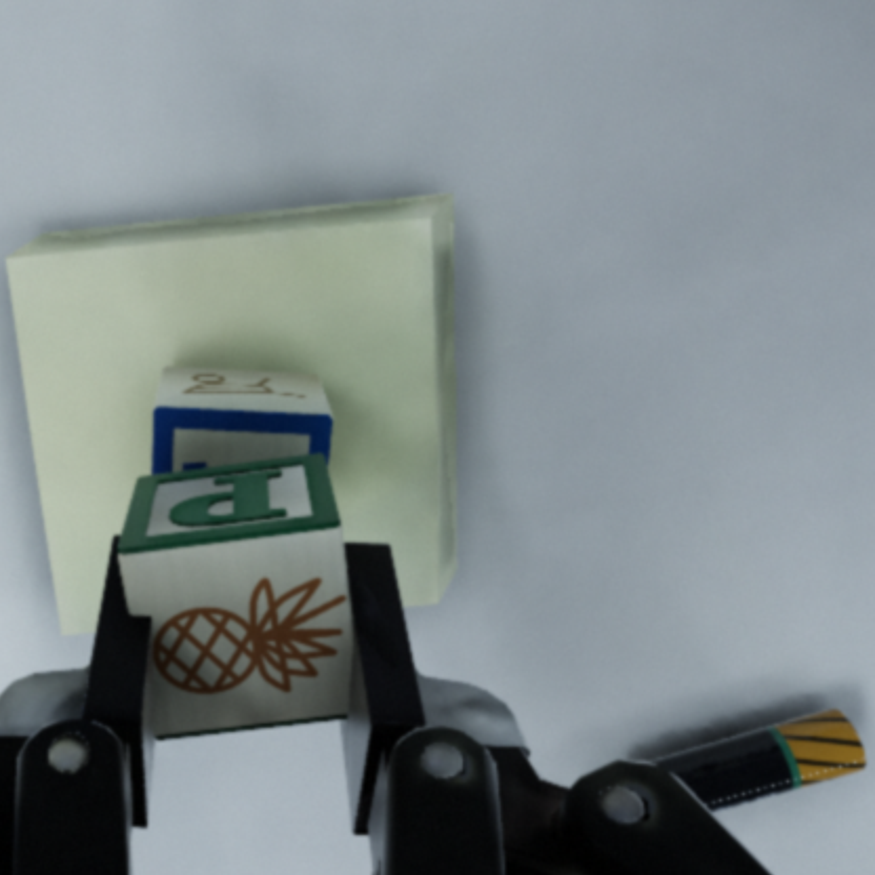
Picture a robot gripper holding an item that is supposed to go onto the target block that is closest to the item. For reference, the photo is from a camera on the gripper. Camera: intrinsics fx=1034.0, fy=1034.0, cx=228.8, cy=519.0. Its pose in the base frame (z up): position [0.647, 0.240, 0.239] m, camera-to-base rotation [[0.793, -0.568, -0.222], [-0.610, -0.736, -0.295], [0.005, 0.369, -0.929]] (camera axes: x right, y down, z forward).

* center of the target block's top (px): (238, 495)
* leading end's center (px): (242, 550)
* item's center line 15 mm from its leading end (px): (242, 590)
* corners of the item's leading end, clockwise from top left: (136, 476), (324, 451), (343, 621), (166, 642)
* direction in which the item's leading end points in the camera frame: [0.01, -0.36, 0.93]
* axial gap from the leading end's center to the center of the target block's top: 10 mm
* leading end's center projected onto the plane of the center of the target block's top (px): (241, 526)
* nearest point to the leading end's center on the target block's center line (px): (239, 518)
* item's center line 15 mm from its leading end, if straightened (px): (244, 591)
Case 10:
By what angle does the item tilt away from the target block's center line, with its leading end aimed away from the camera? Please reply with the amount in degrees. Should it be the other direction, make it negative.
0
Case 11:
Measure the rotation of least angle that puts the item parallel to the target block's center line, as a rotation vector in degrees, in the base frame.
[1, 0, 0]
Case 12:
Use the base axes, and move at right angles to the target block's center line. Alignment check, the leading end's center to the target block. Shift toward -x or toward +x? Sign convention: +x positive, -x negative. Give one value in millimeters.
3
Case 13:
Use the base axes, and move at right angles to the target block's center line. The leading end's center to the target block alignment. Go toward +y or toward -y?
+y
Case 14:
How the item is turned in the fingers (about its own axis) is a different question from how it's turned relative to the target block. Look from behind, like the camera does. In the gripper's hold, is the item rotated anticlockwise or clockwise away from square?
It's rotated anticlockwise by 9 degrees.
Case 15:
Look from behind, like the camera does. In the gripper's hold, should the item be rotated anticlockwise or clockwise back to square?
It should be rotated clockwise by 9 degrees.
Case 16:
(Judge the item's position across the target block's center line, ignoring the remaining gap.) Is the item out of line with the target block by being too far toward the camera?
No
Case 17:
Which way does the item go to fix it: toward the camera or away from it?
Toward the camera, 6 mm.
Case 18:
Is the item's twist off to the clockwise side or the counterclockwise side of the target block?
counterclockwise
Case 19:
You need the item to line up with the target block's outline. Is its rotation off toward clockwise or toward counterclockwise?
It's off toward counterclockwise.
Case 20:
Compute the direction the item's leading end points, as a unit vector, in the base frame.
[0.01, -0.01, -1.00]
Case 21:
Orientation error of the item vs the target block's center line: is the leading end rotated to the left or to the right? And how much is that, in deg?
1 degree right
